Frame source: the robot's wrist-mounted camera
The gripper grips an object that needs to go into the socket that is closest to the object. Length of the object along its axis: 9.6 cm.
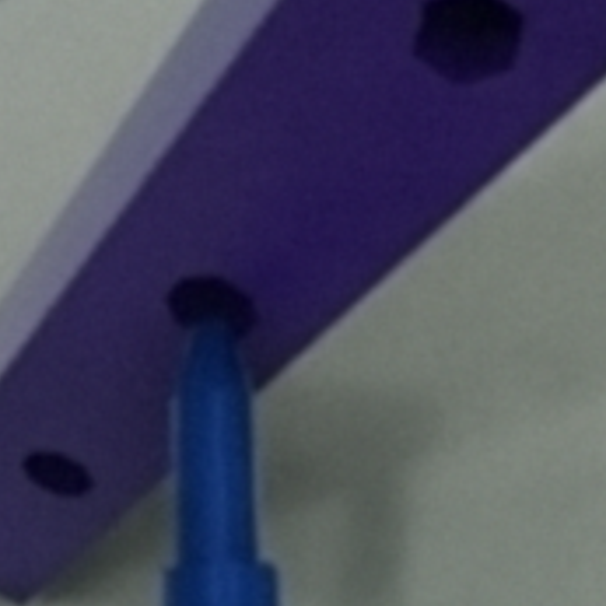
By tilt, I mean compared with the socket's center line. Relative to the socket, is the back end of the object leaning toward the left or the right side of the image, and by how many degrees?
Toward the right side, 19 degrees
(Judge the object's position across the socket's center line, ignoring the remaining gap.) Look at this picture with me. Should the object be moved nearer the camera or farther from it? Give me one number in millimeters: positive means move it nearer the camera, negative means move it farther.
+1 mm
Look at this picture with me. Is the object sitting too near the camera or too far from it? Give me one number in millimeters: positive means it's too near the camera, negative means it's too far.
-1 mm
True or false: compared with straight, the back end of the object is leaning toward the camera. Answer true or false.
false
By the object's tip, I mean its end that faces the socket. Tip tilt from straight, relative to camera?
21° toward the camera.
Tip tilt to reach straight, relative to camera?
21° away from the camera.
